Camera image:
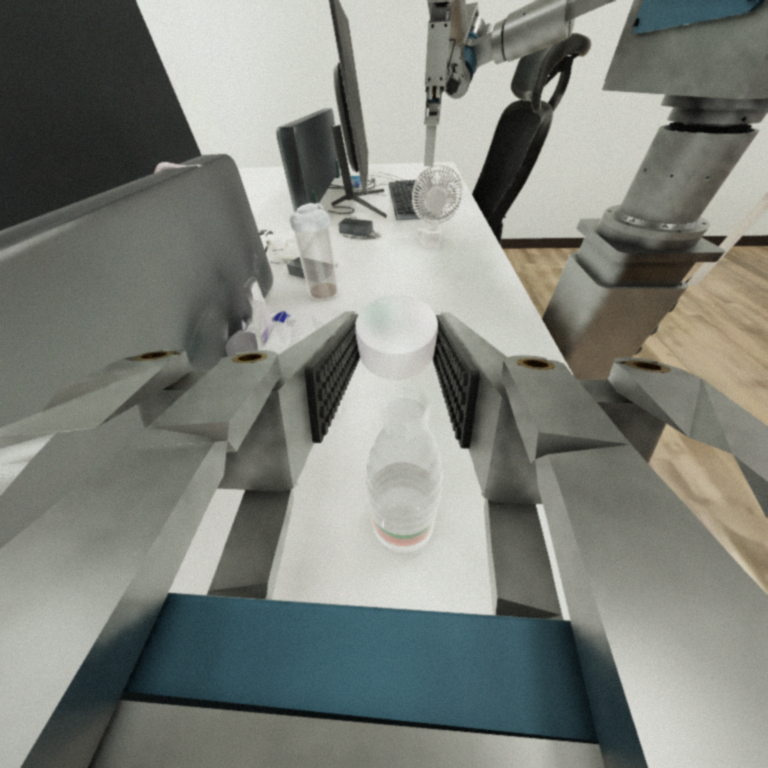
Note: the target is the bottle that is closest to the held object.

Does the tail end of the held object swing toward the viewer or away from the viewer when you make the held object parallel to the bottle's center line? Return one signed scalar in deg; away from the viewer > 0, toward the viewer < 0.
11
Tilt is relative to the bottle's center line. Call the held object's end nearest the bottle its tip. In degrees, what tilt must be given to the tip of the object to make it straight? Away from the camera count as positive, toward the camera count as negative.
-11°
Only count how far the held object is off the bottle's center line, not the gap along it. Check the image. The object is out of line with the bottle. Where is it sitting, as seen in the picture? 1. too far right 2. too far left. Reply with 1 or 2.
2
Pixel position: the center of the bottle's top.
[404, 403]
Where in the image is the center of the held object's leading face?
[396, 351]
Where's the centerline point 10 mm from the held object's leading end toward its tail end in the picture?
[396, 336]
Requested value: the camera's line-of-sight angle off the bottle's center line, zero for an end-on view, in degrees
39°
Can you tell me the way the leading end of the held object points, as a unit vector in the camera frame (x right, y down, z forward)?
[0.03, 0.54, 0.84]
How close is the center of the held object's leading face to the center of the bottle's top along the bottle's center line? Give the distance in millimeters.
36.6 mm
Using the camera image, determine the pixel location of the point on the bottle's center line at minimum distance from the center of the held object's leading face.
[406, 351]
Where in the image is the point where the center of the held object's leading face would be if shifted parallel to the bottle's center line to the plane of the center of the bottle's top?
[396, 403]
